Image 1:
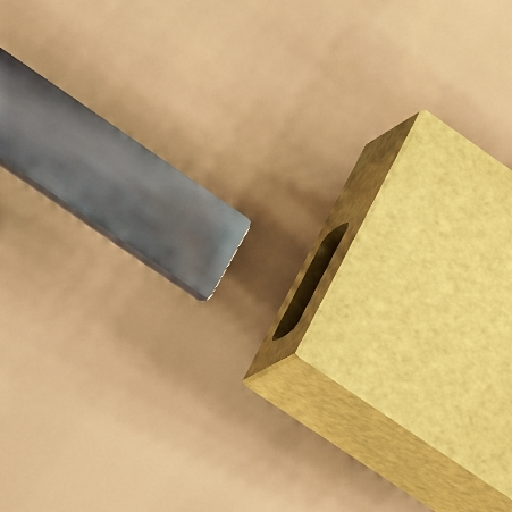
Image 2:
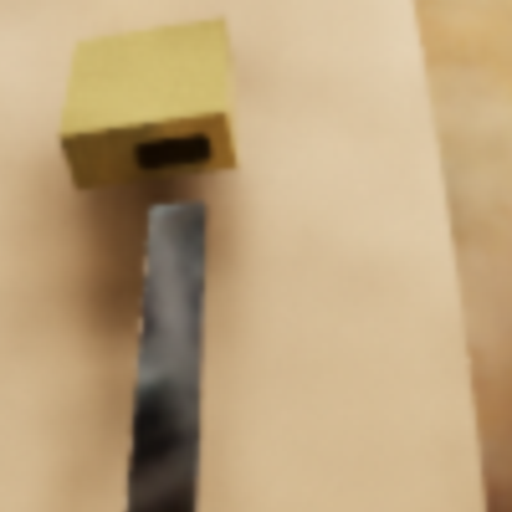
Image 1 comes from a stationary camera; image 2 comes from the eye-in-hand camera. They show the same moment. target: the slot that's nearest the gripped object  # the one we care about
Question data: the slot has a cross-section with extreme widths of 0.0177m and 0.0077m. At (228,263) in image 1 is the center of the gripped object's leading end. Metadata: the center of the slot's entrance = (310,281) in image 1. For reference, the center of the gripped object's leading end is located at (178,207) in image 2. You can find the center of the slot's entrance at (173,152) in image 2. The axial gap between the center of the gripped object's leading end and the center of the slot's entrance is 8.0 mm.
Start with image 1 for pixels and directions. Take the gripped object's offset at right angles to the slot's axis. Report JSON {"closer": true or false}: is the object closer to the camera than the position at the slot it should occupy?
{"closer": false}
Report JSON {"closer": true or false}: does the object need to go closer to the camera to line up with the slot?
{"closer": true}
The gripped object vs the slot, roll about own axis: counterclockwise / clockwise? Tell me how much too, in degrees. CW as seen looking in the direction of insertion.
3° clockwise
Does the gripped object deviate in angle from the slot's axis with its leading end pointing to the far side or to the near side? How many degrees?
0°
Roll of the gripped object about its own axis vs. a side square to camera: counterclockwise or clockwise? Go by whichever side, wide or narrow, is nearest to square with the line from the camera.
counterclockwise
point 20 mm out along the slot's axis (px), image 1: (182,194)
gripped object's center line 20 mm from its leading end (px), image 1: (101,176)
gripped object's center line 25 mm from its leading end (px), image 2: (175,276)
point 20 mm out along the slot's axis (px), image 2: (170,203)
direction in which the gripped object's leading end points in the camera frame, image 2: [0.08, -0.71, 0.70]
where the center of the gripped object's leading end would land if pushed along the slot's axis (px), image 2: (179,186)
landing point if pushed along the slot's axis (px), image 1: (278,296)
